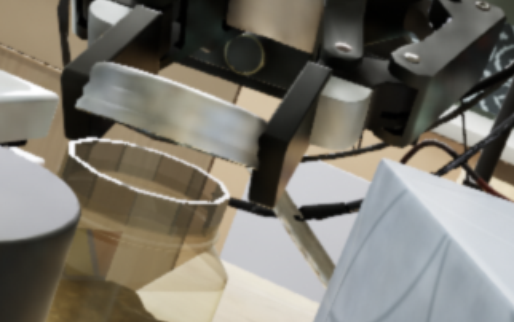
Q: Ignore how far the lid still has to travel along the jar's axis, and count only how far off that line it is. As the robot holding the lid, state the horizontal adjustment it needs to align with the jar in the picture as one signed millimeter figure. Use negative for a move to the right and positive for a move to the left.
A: +1.7 mm

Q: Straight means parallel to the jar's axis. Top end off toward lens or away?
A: away
